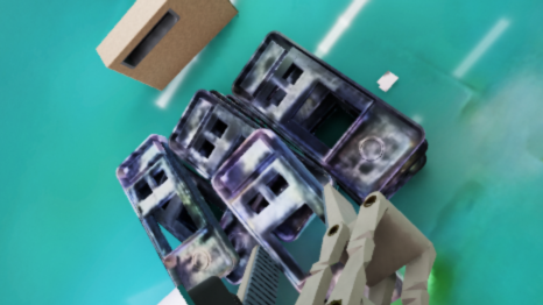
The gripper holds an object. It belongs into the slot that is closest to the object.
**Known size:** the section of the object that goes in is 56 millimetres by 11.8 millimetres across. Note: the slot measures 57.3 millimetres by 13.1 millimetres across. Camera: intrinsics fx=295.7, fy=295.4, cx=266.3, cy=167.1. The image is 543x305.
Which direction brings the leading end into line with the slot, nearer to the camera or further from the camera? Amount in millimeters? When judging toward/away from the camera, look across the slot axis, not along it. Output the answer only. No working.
Further, 15.2 mm
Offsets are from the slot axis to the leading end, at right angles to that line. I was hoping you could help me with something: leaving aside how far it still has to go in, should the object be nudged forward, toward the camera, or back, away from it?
back
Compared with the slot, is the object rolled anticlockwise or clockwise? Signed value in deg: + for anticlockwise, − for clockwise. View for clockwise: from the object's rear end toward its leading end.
5.6
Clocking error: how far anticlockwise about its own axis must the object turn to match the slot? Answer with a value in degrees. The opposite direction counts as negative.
-5.6
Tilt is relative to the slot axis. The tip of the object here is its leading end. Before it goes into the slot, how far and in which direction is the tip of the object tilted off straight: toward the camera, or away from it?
4.7° toward the camera
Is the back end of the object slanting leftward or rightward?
It slants rightward.
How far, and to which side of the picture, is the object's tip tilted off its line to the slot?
6.2° to the left
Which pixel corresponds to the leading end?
(236, 153)
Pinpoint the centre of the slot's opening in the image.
(150, 40)
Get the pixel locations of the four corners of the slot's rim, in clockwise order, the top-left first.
(167, 11), (178, 19), (134, 67), (122, 61)
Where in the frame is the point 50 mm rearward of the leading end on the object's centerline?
(285, 209)
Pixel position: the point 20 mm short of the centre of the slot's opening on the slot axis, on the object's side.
(161, 57)
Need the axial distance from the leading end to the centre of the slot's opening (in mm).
132.8 mm
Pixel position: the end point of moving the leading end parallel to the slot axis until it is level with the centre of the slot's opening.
(148, 23)
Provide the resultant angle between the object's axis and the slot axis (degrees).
7.8°
